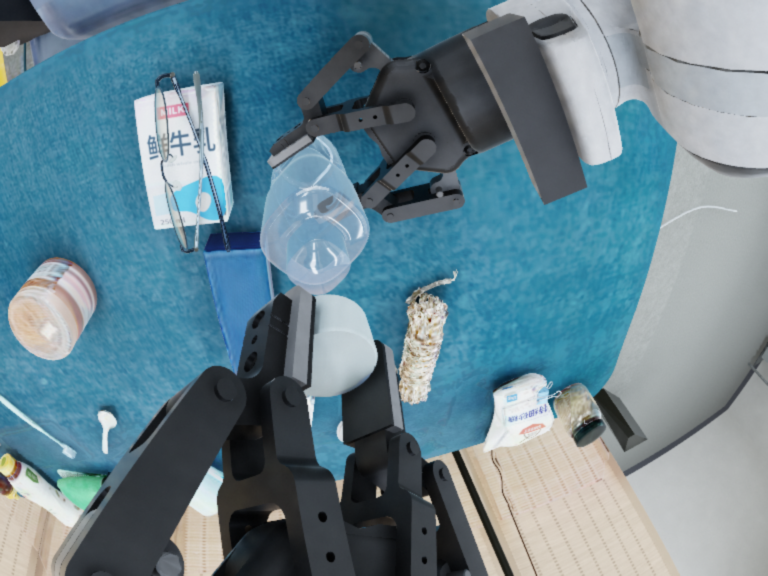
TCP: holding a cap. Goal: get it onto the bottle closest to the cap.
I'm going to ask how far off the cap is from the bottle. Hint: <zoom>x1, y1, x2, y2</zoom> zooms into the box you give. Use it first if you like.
<zoom>200, 190, 430, 420</zoom>
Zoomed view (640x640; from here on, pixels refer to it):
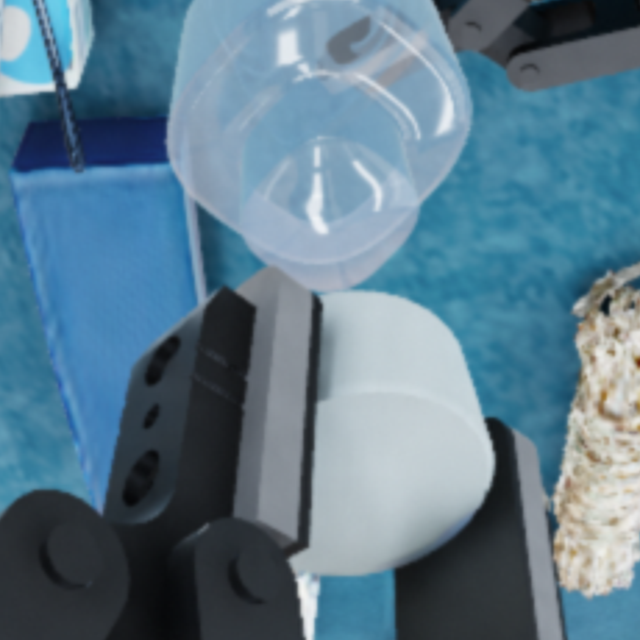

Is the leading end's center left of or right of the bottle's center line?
Left

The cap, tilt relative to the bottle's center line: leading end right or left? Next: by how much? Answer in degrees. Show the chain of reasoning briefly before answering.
Leading end at (344, 394)
10 mm back along its center line: (353, 445)
If it were straight, that would be at (352, 444)
The difference has a component of 1.1 px right
At about 7.77 px/mm, that's 1.1 / 7.77 = 0.1 mm
Its rear end leans asin(0.1 / 10) = 1° that way, so its leading end points left
Answer: Left, 1°

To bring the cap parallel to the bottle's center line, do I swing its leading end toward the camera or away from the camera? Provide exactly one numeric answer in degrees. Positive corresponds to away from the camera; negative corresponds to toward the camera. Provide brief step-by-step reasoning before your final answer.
Leading end at (344, 394)
10 mm back along its center line: (353, 445)
If it were straight, that would be at (352, 444)
The difference has a component of 0.8 px away from the camera
At about 5.64 px/mm, that's 0.8 / 5.64 = 0.1 mm
Its rear end leans asin(0.1 / 10) = 1° that way, so its leading end points toward the camera
Answer: 1

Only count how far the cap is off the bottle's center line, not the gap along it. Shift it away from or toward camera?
Toward

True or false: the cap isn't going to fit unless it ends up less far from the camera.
True
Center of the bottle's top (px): (330, 218)
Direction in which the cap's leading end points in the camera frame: [-0.24, -0.57, 0.79]
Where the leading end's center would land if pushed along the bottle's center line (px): (324, 259)
